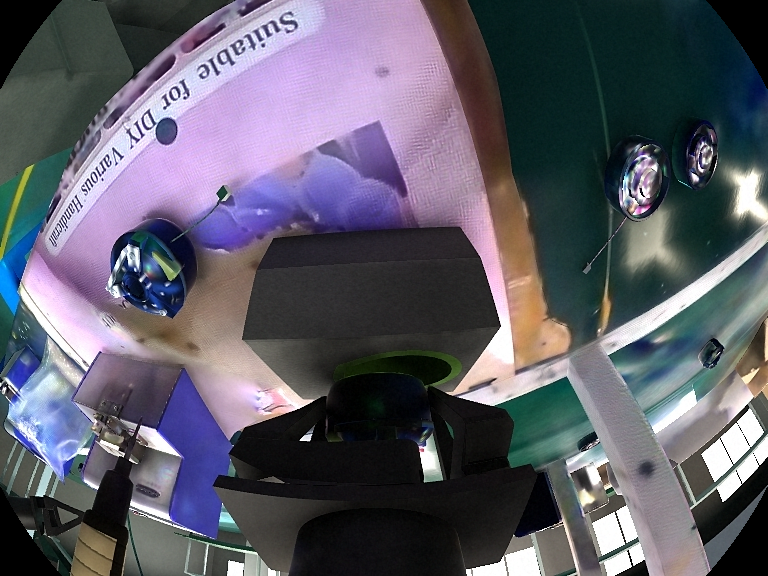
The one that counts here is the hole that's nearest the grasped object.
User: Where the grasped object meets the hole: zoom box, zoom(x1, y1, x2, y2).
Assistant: zoom(270, 320, 510, 560)
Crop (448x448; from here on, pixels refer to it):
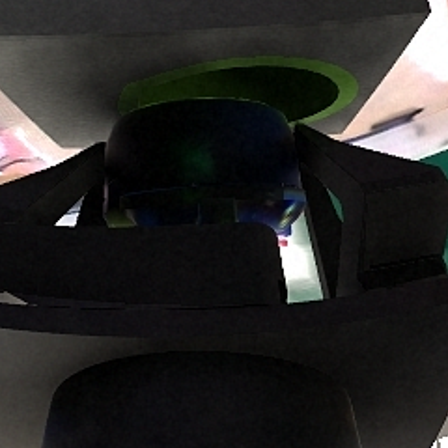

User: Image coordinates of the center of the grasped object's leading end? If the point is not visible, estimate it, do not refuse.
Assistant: (199, 121)

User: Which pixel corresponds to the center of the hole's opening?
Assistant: (239, 104)

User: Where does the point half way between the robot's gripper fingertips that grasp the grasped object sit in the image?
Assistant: (200, 151)

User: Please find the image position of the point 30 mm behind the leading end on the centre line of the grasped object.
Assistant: (204, 209)

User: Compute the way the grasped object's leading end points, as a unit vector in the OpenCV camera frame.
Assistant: [-0.06, -0.83, 0.56]

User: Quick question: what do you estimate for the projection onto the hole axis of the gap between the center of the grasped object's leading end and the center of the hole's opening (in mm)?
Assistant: 3 mm

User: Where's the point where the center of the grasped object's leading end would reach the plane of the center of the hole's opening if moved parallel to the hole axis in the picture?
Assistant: (199, 113)

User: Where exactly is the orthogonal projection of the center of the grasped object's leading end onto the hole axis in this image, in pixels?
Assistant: (239, 112)

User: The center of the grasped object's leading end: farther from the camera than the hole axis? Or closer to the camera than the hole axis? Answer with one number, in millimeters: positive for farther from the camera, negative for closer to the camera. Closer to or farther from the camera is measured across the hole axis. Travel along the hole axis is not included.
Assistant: 7

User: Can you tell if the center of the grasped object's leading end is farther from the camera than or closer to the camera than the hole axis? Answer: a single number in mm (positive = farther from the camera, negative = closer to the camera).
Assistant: 7

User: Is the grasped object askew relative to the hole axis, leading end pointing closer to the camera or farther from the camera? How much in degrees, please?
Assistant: Closer, 1°

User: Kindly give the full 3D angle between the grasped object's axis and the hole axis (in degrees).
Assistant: 1°
